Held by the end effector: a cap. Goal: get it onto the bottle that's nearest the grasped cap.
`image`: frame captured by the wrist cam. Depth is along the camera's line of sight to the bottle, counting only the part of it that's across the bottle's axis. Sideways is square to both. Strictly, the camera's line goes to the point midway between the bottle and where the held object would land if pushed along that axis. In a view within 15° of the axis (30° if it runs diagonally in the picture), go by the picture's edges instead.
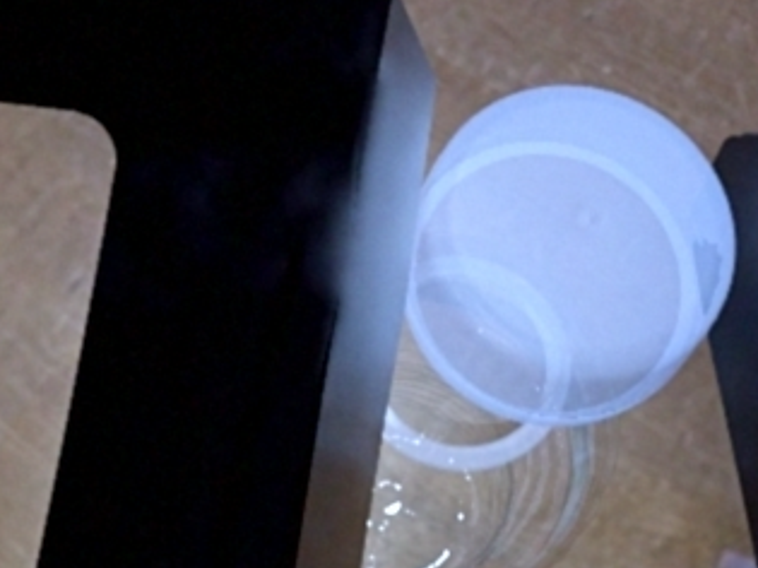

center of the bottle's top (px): (462, 357)
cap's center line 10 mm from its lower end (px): (577, 237)
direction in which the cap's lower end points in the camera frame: [-0.21, 0.43, 0.88]
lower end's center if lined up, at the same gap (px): (518, 251)
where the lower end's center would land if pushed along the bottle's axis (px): (486, 376)
